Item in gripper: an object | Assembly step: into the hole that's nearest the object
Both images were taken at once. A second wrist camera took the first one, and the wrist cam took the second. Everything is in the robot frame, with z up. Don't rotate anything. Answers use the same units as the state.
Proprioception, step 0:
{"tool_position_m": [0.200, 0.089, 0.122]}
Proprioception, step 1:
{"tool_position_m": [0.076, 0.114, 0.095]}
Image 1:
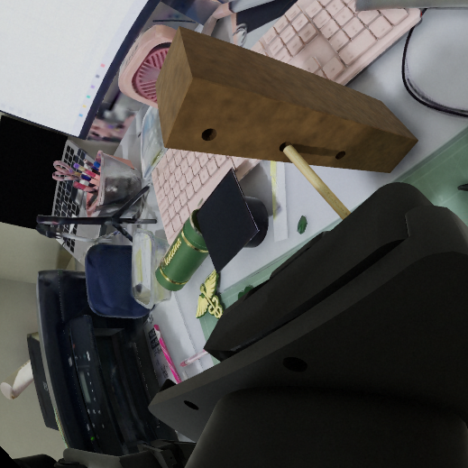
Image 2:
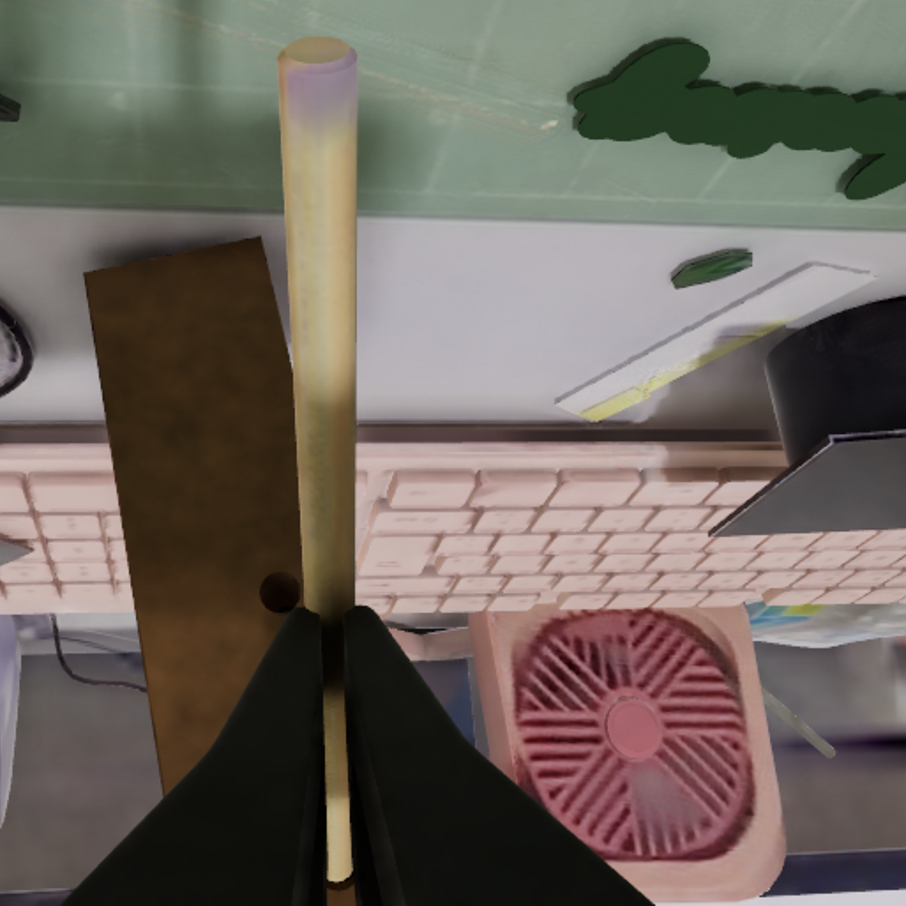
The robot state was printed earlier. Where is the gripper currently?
[0.076, 0.114, 0.095]
